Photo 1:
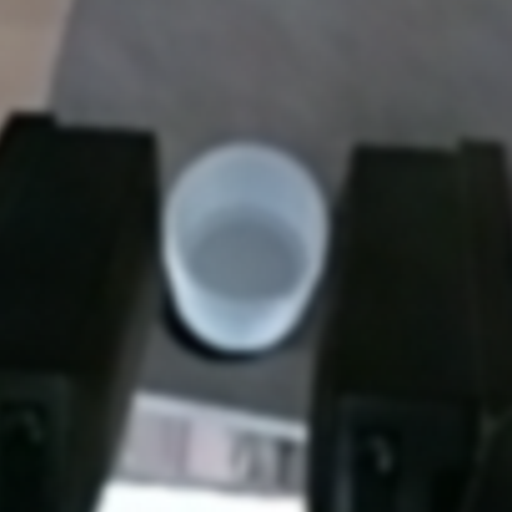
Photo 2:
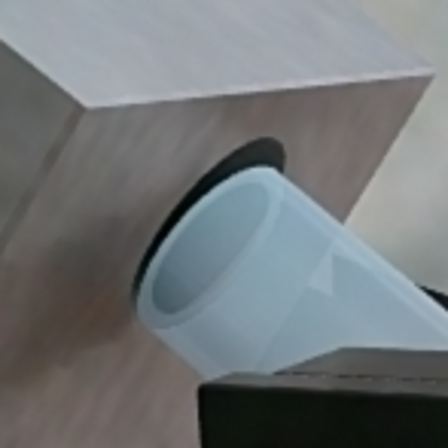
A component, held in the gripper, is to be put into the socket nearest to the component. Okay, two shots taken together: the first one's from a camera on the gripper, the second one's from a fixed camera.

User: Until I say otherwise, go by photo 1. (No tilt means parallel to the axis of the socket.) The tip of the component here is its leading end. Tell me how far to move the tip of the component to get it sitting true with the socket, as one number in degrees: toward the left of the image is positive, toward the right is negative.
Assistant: -4°
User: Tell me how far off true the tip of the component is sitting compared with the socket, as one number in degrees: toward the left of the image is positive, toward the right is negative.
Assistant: 4°
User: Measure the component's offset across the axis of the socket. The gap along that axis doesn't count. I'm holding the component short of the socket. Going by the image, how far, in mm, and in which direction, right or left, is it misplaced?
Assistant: 2 mm, right
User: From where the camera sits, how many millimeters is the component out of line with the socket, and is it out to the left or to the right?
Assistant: 2 mm, to the right
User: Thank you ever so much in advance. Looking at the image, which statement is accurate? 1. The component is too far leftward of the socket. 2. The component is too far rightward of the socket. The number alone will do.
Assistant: 2
